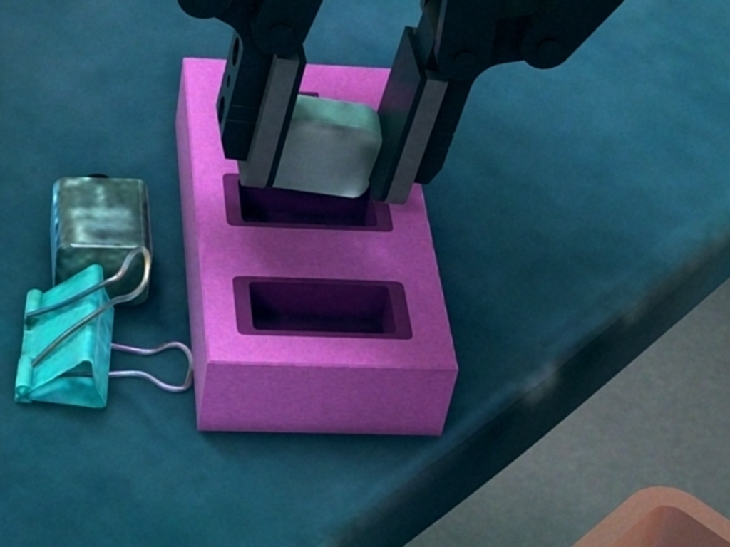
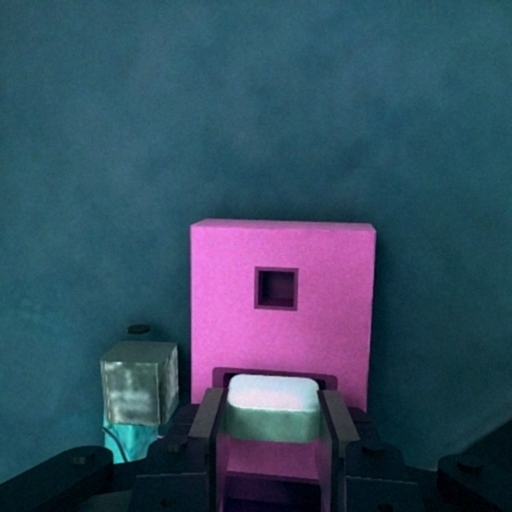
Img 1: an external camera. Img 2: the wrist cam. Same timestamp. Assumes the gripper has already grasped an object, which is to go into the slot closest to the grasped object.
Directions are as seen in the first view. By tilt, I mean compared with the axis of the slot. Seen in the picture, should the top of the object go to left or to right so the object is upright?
left
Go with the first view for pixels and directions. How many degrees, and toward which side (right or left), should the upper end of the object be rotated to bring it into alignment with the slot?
5° to the left
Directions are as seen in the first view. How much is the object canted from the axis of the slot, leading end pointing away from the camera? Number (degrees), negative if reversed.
-1
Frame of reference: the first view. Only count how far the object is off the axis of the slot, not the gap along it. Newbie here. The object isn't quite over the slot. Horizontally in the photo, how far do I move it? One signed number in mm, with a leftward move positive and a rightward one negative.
-0.6 mm
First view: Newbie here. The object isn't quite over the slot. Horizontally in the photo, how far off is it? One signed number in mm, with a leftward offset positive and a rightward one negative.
+0.6 mm
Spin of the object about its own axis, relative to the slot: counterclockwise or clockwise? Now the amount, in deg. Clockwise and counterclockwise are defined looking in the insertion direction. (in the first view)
Clockwise, 1°
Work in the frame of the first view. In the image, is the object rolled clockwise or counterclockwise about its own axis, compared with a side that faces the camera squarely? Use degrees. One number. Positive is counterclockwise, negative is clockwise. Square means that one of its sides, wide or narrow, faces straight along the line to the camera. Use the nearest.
15
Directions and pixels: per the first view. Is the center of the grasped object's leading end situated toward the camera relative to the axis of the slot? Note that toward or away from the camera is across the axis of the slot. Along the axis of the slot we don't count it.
No
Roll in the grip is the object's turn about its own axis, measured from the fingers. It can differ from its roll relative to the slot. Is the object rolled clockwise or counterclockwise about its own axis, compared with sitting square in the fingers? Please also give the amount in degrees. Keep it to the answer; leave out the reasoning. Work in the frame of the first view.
Clockwise, 2°
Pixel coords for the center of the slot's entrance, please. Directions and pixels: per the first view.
(307, 202)
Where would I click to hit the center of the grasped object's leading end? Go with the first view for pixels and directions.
(309, 179)
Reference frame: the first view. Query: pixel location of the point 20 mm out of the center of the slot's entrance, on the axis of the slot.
(319, 138)
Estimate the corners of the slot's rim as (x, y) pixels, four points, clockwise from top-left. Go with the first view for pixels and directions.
(237, 178), (370, 183), (378, 226), (242, 221)
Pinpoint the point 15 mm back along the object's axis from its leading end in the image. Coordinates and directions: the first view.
(323, 131)
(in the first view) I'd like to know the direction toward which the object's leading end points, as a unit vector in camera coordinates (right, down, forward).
[-0.25, 0.72, 0.65]
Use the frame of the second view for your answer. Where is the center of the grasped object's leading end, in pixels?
(273, 390)
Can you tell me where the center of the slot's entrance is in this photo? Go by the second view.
(273, 398)
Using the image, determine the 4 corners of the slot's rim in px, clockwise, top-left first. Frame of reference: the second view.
(223, 372), (326, 379), (324, 425), (223, 417)
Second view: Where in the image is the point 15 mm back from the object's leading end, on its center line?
(272, 413)
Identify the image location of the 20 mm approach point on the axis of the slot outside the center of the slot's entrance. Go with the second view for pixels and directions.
(265, 429)
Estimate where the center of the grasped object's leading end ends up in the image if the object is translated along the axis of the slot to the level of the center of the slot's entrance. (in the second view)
(274, 385)
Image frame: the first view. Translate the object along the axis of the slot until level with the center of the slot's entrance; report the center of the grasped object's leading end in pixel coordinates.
(307, 190)
